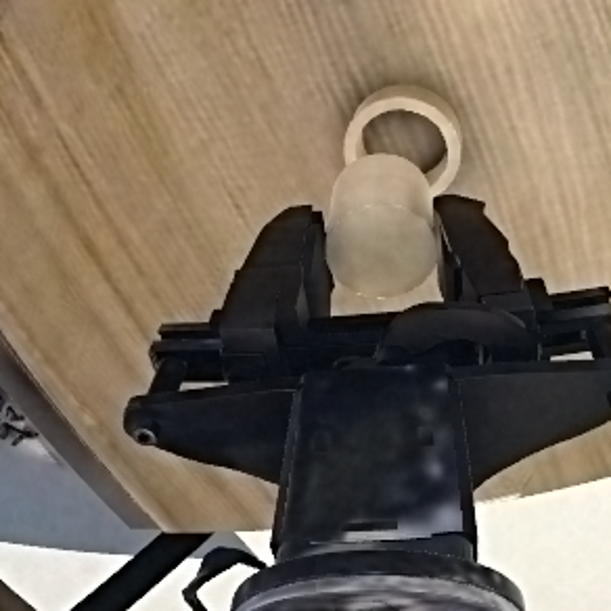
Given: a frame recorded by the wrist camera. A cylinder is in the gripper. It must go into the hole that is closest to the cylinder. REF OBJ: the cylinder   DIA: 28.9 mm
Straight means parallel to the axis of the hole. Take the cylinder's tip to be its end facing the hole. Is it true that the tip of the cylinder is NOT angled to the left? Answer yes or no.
no

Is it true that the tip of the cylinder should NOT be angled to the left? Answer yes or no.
yes

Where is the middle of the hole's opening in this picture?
[401, 153]

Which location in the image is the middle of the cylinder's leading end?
[381, 198]

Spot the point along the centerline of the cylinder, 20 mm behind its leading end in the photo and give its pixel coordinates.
[381, 233]

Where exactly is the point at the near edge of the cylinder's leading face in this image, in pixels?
[392, 154]

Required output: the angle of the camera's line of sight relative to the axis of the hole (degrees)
24.1

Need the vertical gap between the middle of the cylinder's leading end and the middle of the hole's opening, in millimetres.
36.8

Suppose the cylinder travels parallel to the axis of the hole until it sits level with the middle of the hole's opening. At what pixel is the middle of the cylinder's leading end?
[395, 149]

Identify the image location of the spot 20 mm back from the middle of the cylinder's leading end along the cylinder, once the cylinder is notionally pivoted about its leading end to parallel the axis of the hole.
[371, 232]

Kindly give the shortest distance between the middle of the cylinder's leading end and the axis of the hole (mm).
2.7
